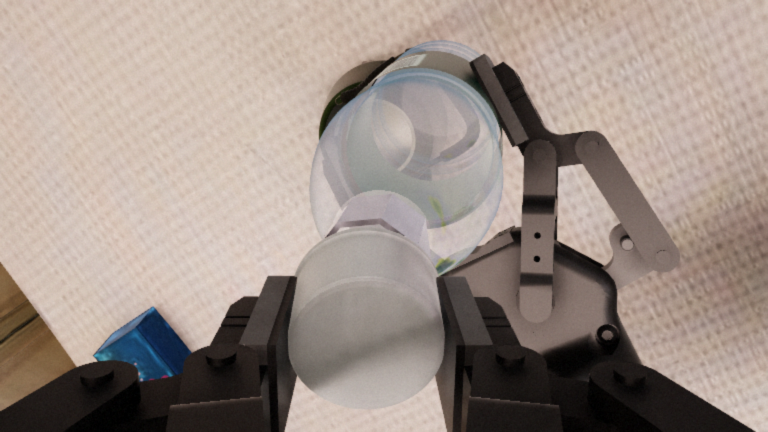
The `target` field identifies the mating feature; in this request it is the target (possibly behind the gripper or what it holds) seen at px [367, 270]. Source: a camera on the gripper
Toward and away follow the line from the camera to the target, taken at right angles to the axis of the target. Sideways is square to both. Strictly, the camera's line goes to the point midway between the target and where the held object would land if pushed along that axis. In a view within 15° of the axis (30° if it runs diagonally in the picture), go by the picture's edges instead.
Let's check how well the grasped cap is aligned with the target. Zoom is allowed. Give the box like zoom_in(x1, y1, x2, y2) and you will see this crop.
zoom_in(260, 100, 480, 320)
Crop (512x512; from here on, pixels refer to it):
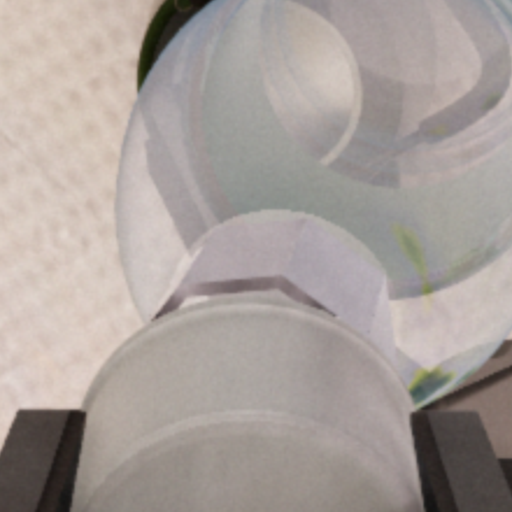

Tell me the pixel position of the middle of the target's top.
[250, 397]

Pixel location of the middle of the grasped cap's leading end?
[248, 450]

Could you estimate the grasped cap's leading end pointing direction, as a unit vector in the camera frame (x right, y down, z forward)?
[-0.02, -0.41, 0.91]

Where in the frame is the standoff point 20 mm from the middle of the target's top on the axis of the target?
[209, 492]

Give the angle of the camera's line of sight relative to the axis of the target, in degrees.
28

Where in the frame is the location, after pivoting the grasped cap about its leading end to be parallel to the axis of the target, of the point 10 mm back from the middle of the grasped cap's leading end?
[228, 500]

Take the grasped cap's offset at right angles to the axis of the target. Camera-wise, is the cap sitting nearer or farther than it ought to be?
farther

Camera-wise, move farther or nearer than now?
Nearer

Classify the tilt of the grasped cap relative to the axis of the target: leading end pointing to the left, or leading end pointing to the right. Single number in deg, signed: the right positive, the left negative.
-11
